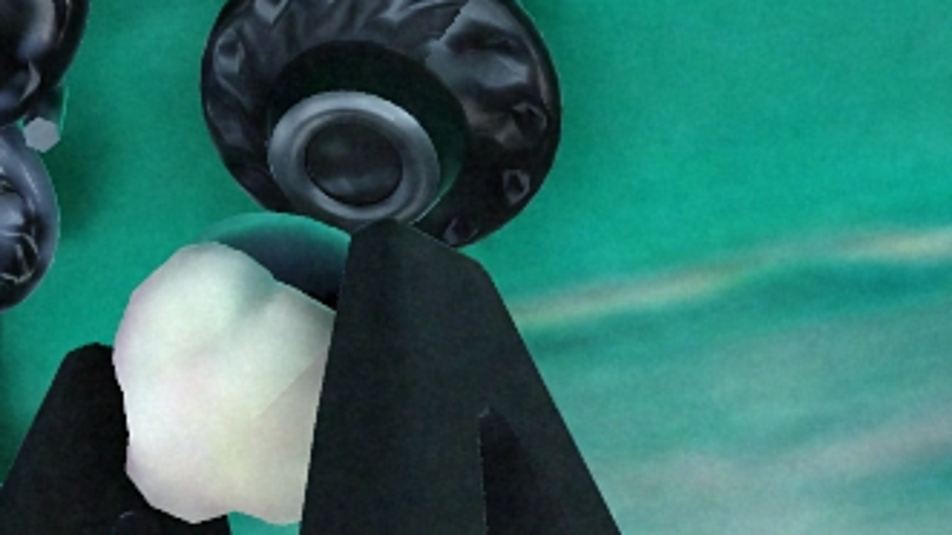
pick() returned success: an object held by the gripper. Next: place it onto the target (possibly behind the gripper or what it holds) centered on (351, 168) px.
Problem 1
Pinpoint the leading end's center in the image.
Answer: (298, 327)
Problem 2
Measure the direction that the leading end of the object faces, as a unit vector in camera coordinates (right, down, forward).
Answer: [0.40, -0.48, 0.78]
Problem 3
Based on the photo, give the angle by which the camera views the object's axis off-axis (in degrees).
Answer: 45
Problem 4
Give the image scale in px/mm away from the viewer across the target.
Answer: 7.8
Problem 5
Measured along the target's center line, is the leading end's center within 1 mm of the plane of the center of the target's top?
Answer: No
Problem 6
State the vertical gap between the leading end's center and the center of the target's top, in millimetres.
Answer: 22.9
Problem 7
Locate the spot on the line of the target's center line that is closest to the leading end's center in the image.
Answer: (299, 309)
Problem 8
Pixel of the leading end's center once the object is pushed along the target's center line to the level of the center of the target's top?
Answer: (350, 184)
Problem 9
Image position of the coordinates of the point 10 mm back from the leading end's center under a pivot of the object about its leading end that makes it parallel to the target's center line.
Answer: (270, 405)
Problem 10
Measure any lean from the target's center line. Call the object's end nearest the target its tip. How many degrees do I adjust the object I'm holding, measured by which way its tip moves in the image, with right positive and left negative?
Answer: -6°
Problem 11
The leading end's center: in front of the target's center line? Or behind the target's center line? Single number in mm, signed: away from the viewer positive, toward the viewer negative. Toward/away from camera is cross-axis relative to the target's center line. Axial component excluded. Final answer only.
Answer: 2.1
